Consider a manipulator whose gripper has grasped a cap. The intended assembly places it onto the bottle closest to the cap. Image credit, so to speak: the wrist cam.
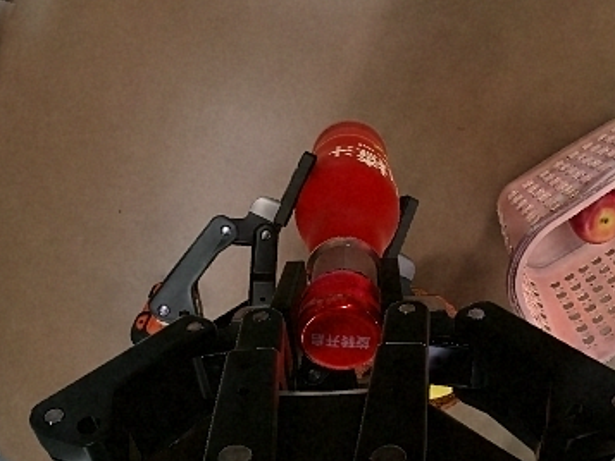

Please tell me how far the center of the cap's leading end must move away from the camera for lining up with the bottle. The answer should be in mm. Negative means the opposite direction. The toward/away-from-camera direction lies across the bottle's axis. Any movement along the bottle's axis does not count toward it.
-2
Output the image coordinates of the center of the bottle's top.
(343, 297)
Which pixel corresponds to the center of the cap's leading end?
(342, 305)
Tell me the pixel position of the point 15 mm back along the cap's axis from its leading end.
(341, 332)
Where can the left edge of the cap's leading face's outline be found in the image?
(300, 303)
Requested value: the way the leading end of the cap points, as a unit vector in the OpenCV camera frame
[-0.01, -0.29, 0.96]
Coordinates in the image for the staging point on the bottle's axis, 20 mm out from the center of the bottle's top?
(342, 334)
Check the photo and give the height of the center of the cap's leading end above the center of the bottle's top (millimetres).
2 mm
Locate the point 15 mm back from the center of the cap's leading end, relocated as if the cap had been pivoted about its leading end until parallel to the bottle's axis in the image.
(341, 332)
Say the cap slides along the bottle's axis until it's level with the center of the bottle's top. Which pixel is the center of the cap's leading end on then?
(342, 301)
